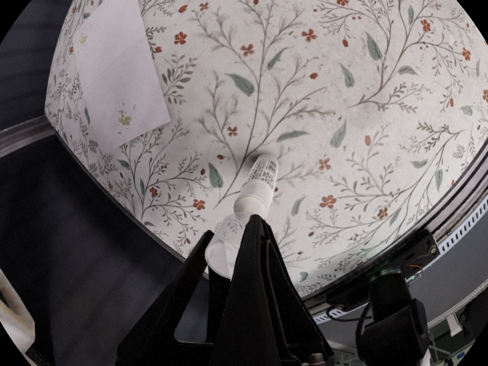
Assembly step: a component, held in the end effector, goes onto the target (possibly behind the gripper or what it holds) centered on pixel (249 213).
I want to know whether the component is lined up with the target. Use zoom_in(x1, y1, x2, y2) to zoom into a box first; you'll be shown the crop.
zoom_in(180, 170, 300, 290)
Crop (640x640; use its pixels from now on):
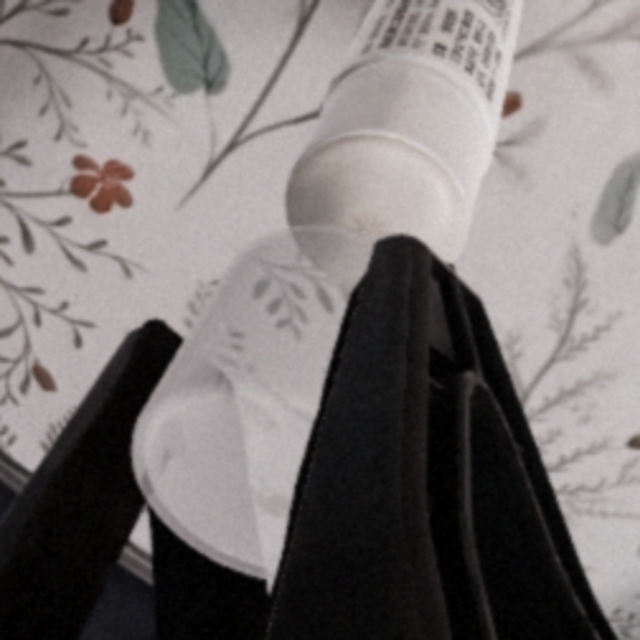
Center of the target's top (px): [369, 230]
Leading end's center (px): [333, 329]
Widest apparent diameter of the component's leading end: 244 px
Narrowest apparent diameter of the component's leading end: 187 px
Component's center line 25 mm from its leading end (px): [261, 493]
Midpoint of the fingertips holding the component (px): [290, 328]
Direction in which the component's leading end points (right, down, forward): [0.24, -0.37, 0.90]
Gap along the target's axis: 19.1 mm
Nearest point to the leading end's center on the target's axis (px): [331, 330]
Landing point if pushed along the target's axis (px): [371, 229]
